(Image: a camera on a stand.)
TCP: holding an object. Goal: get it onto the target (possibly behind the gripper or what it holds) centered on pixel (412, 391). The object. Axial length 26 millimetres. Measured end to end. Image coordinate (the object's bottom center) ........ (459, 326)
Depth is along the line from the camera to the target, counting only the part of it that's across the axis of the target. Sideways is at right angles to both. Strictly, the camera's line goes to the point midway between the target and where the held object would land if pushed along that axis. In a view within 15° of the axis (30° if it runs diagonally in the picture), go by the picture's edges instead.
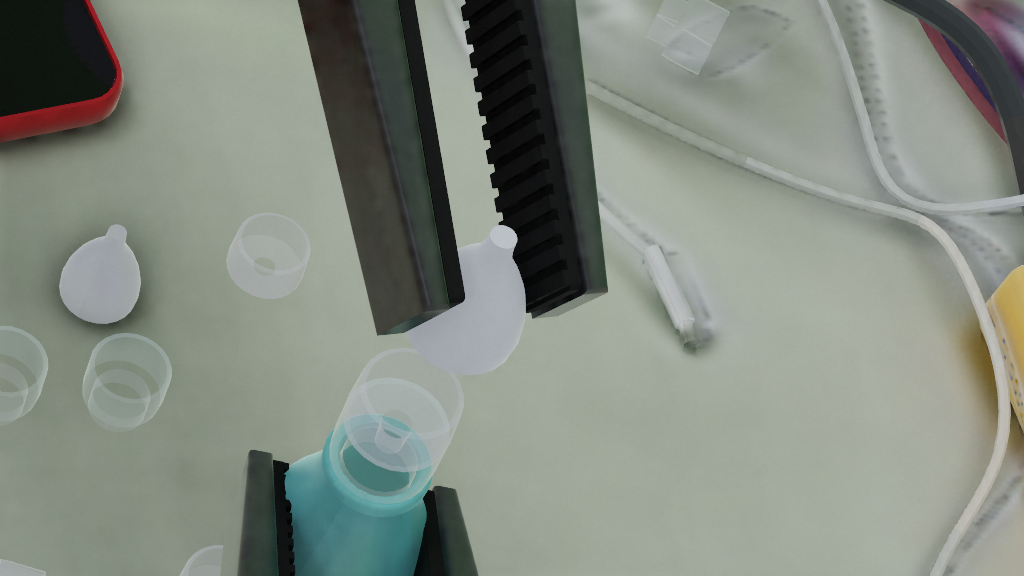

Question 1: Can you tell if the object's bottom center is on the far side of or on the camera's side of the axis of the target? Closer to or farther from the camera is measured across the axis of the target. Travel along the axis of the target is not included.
camera's side
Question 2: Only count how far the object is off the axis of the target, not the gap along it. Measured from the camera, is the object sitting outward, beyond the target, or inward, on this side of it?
Inward
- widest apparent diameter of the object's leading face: 118 px
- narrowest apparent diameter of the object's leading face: 93 px
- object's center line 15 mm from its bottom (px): (484, 275)
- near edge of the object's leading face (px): (438, 368)
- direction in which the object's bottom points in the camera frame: [-0.28, 0.56, 0.78]
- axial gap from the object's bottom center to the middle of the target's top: 33 mm
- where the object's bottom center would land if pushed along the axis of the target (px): (407, 428)
